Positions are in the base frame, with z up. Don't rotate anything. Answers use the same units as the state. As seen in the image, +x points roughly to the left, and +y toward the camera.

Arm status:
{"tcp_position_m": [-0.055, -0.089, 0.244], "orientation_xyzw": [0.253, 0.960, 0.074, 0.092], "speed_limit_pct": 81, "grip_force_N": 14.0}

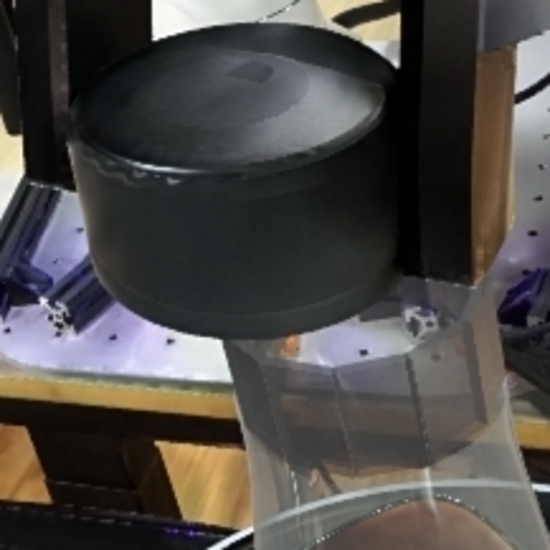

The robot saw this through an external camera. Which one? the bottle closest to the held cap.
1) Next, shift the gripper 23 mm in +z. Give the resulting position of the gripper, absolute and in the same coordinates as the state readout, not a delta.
[-0.055, -0.089, 0.267]
